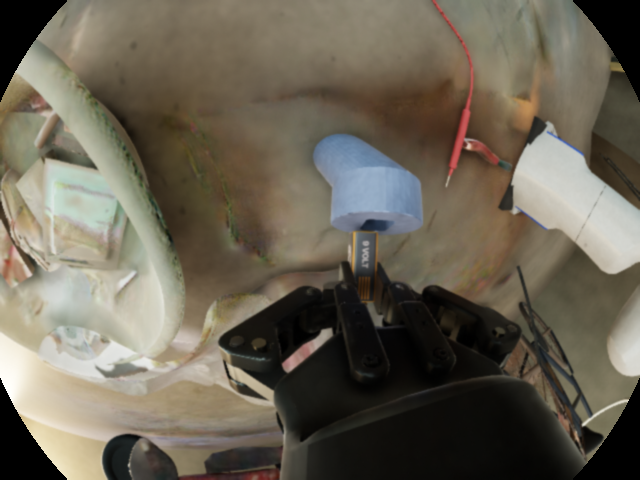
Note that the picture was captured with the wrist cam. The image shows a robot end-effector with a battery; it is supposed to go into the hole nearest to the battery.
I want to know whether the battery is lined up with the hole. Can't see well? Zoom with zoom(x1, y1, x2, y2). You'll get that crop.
zoom(290, 170, 430, 310)
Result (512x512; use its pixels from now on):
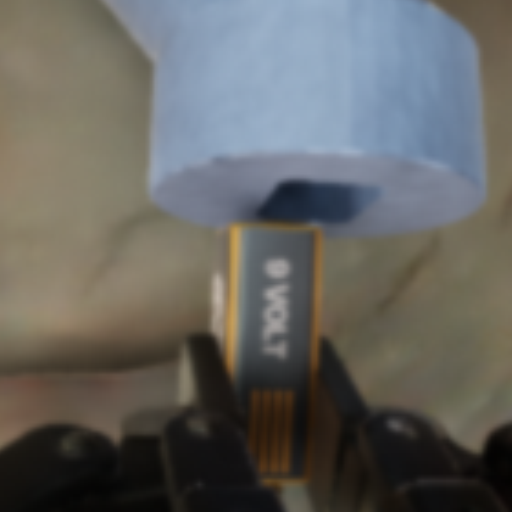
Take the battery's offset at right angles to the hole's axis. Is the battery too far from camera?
Yes
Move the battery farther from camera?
No
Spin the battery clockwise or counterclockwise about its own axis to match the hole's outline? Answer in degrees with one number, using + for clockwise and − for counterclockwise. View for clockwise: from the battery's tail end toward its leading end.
0
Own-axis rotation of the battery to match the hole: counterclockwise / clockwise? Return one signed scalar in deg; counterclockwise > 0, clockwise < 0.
0
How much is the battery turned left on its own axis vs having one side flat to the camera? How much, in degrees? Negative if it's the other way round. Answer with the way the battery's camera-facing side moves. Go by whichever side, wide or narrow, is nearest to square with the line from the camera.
-10
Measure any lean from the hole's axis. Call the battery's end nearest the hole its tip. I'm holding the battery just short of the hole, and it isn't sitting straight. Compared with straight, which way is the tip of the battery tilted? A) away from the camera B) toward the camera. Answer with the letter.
B
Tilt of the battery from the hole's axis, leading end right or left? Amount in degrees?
0 deg
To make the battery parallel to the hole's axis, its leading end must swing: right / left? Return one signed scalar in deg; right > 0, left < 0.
0
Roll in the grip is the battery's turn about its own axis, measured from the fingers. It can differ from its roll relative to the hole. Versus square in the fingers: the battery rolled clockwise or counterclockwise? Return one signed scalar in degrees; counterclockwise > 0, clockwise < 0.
1
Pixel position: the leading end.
(265, 229)
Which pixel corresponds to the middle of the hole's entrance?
(317, 203)
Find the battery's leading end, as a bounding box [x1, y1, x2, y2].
[213, 222, 326, 235]
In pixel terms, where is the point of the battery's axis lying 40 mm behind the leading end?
(256, 443)
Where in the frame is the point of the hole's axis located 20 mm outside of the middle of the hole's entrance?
(315, 316)
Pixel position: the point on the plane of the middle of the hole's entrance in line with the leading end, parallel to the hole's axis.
(266, 214)
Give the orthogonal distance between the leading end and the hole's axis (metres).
0.013 m
